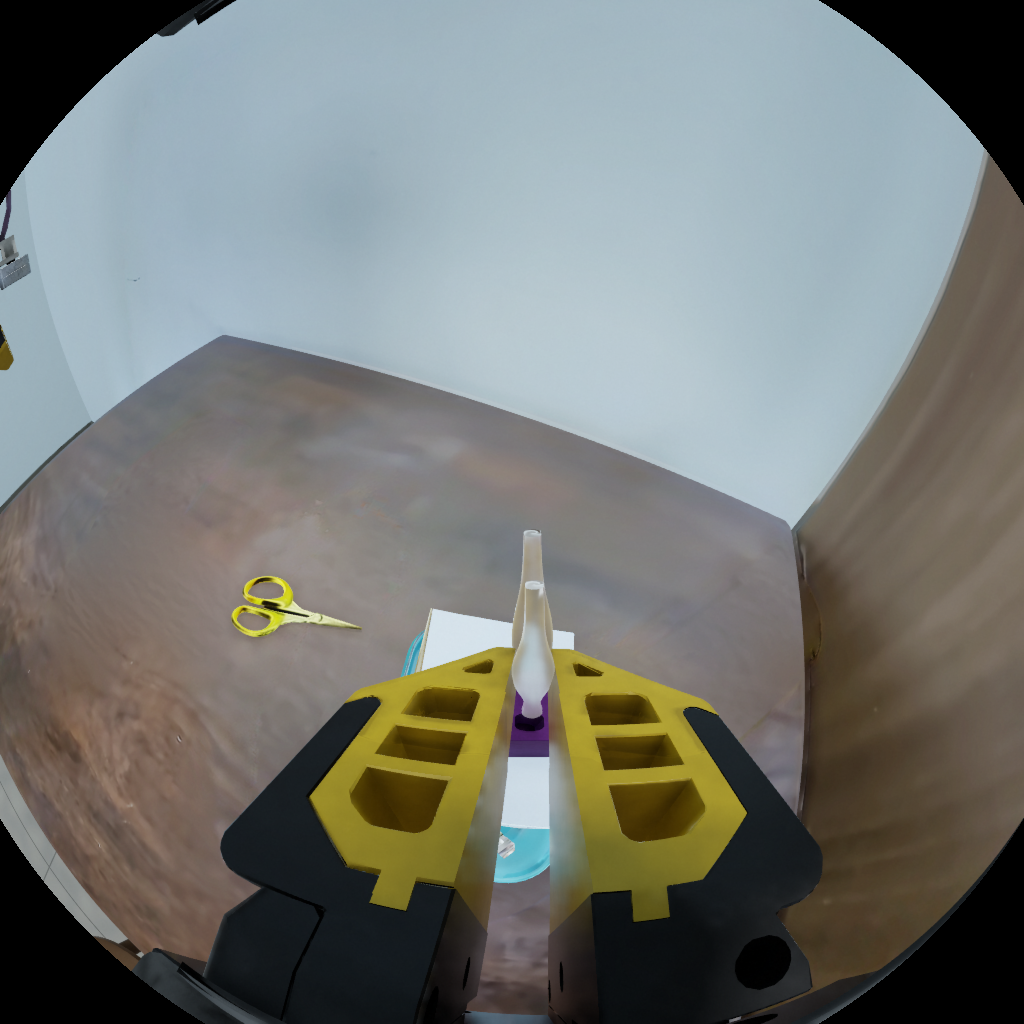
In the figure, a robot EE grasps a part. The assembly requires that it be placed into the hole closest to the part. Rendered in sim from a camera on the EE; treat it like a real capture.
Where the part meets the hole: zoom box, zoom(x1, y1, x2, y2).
zoom(480, 660, 580, 760)
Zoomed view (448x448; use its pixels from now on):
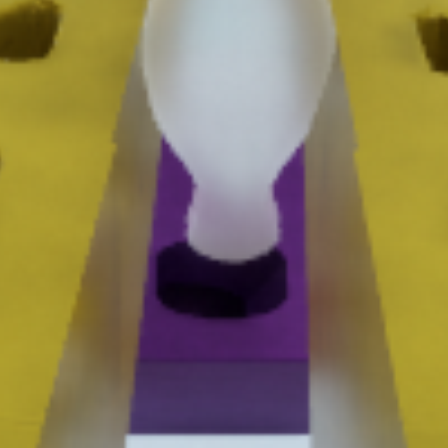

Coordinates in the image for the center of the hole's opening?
[221, 278]

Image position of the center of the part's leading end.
[233, 246]

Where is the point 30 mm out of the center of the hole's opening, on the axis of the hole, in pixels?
[318, 158]

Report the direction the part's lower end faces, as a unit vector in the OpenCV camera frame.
[0.04, 0.67, 0.74]

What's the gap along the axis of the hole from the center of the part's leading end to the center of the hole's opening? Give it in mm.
2.8 mm

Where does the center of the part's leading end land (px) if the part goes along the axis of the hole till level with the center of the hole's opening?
[225, 255]

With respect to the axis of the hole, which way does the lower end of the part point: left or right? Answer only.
right

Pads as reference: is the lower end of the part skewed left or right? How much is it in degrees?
right, 1°

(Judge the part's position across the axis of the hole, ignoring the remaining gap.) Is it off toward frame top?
Yes

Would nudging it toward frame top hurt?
Yes

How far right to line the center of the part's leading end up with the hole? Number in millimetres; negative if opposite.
-0.3
